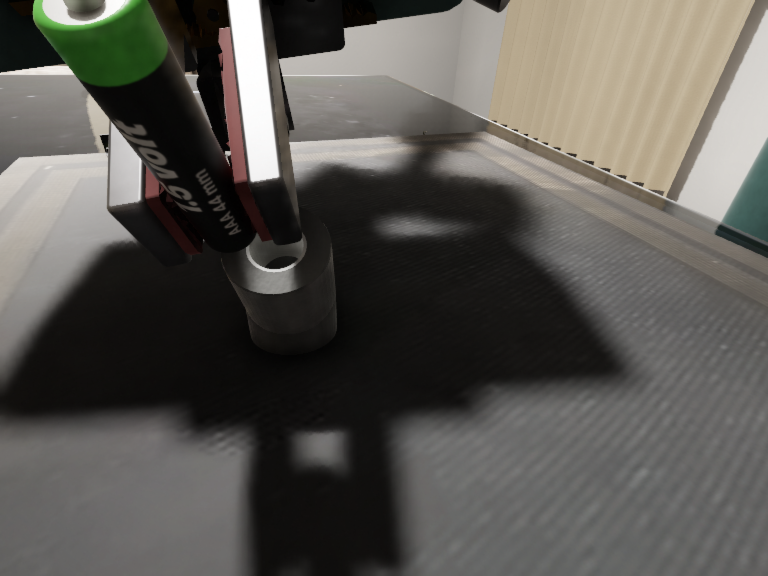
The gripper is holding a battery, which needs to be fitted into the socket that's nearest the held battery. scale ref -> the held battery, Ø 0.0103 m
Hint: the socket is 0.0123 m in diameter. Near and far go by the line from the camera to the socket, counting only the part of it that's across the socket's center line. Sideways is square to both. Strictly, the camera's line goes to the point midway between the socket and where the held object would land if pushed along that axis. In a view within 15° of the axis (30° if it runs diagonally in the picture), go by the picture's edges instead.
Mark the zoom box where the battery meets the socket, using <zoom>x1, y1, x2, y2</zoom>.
<zoom>50, 30, 430, 410</zoom>
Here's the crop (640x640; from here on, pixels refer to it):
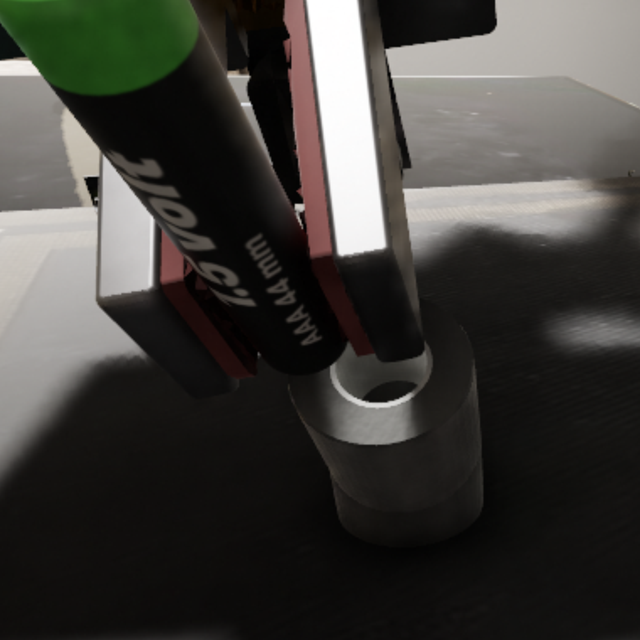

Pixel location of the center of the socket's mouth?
[381, 364]

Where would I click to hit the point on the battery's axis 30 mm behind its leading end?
[175, 130]

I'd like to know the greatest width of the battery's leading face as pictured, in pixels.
93 px

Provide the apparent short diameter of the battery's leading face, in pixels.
75 px

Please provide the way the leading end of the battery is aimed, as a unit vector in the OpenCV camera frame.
[-0.02, 0.39, 0.92]

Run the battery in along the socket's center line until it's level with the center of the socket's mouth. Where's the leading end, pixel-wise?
[334, 402]

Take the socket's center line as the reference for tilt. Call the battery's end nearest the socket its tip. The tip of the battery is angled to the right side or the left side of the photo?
It is angled to the right side.

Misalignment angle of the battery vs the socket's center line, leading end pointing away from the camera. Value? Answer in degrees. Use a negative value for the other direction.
+4

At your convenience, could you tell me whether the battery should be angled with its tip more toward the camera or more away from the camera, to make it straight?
Toward

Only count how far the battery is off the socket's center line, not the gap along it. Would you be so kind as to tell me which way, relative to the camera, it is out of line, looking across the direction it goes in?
Toward the camera

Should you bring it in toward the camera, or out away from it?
Out away from it
